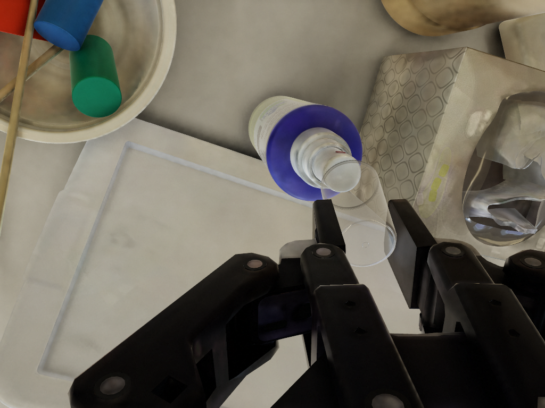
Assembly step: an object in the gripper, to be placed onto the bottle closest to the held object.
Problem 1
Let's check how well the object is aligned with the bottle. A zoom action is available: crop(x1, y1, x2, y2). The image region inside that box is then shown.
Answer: crop(290, 100, 440, 250)
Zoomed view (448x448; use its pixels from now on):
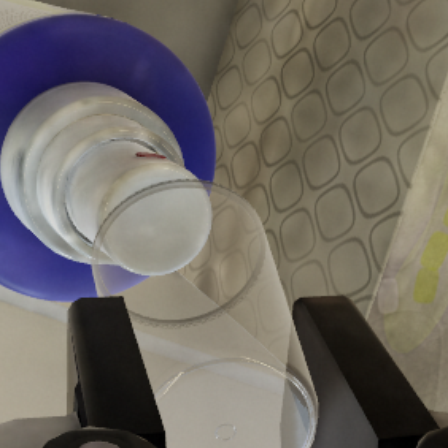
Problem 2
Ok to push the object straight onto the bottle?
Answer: Not yet. Swing the object's rear end 6° right and 20° up in the image, pivoting on its leading end. Shift the object 3.0 mm up in the image. Then slide it straight on.
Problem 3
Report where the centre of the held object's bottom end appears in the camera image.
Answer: [178, 254]
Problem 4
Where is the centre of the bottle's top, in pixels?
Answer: [157, 220]
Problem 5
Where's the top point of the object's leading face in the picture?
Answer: [186, 178]
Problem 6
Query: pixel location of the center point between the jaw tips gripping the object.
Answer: [203, 363]
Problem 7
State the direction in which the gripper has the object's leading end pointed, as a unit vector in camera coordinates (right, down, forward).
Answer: [-0.01, -0.57, 0.82]
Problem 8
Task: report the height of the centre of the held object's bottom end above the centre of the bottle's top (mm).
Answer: 8.2
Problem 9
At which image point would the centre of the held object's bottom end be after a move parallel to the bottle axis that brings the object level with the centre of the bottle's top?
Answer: [161, 241]
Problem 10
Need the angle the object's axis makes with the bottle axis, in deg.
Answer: 21
